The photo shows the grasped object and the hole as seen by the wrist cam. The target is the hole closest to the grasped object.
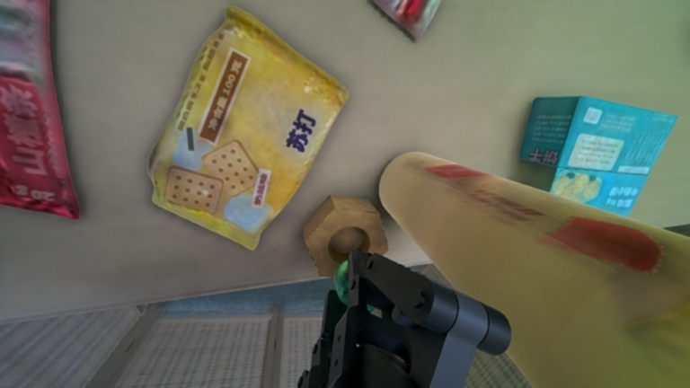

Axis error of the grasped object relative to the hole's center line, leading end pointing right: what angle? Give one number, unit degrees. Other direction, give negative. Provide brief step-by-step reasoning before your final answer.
Leading end at [354, 274]
10 mm back along its center line: [357, 283]
If it were straight, that would be at [357, 283]
The difference has a component of 0.0 px right
At about 1.39 px/mm, that's 0.0 / 1.39 = 0.0 mm
Its rear end leans asin(0.0 / 10) = 0° that way
Final answer: 0
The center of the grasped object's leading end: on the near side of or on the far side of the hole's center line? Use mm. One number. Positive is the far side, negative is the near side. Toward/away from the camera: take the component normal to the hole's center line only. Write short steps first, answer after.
Leading end at [354, 274], hole at [349, 245]
Gap along the axis ≈ 21.4 mm
Pushed straight in, it lands at [348, 258]
Its miss has a component of 11.1 px to the far side
Scale that way ≈ 1.0 px/mm
Offset = 11.1 / 1.0 = 11.1 mm
Final answer: 11.1
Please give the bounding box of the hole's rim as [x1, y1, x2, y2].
[327, 226, 370, 264]
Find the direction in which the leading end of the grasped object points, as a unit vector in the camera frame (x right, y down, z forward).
[-0.20, -0.33, 0.92]
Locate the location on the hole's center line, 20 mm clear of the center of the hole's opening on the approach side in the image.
[355, 259]
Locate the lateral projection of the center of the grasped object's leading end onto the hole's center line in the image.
[355, 261]
